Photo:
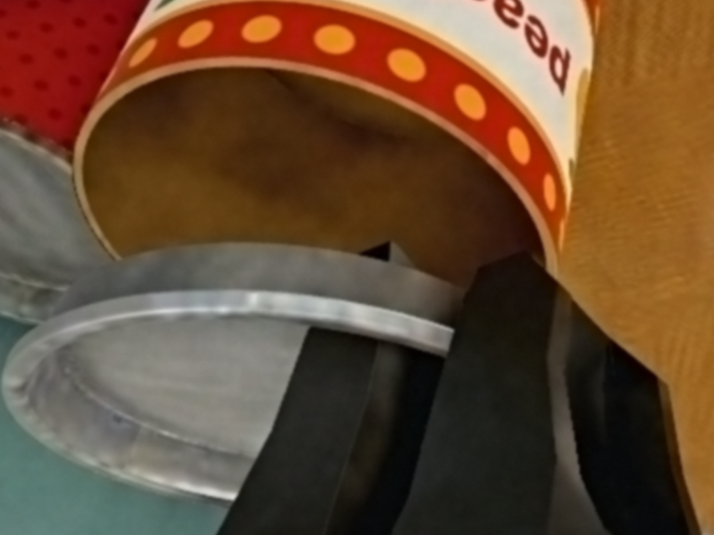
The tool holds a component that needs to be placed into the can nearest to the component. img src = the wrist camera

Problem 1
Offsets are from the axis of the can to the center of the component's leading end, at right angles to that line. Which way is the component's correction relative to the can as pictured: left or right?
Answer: Left

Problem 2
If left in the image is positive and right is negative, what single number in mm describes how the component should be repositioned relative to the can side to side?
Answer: +3.7 mm

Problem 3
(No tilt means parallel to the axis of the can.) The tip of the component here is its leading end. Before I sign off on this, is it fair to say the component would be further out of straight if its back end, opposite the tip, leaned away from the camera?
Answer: Yes

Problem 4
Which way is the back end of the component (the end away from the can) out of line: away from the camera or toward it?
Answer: Away from the camera

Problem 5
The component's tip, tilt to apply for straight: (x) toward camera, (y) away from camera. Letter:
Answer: y

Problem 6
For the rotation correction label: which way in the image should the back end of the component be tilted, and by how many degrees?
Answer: Left, 9.5°

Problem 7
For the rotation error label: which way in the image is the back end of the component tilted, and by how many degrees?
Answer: Right, 9.5°
